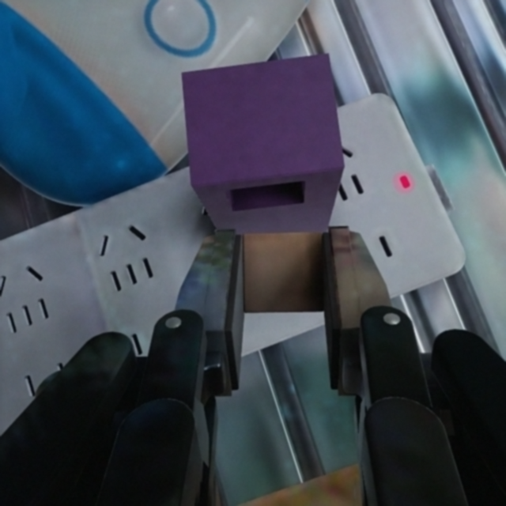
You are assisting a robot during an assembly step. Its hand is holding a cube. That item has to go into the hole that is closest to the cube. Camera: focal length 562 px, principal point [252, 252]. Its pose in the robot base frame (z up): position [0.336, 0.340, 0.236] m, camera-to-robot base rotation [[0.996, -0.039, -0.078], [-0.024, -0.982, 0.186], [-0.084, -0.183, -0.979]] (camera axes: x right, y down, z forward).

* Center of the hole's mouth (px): [266, 197]
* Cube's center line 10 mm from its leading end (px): [283, 275]
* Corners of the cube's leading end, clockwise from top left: [242, 233], [322, 231], [318, 240], [248, 241]
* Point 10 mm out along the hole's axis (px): [270, 232]
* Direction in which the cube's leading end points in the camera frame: [-0.01, -1.00, 0.09]
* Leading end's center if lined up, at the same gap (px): [271, 241]
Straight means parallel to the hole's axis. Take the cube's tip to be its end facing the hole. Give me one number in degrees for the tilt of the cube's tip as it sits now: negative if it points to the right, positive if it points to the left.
-5°
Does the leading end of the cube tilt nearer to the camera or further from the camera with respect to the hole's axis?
Nearer
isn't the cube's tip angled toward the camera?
yes
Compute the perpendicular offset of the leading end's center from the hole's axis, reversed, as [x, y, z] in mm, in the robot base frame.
[-3.1, -0.2, -3.8]
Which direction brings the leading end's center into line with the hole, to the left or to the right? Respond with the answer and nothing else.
Left
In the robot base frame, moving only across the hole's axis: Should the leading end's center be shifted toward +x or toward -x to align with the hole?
-x
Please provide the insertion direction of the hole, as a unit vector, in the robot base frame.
[-0.08, 1.00, 0.00]
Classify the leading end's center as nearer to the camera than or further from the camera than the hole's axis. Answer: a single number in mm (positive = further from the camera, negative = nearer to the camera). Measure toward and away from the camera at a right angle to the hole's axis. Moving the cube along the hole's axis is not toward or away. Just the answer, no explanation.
-4
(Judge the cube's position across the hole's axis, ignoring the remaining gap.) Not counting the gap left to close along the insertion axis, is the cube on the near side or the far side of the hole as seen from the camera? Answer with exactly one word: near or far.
near
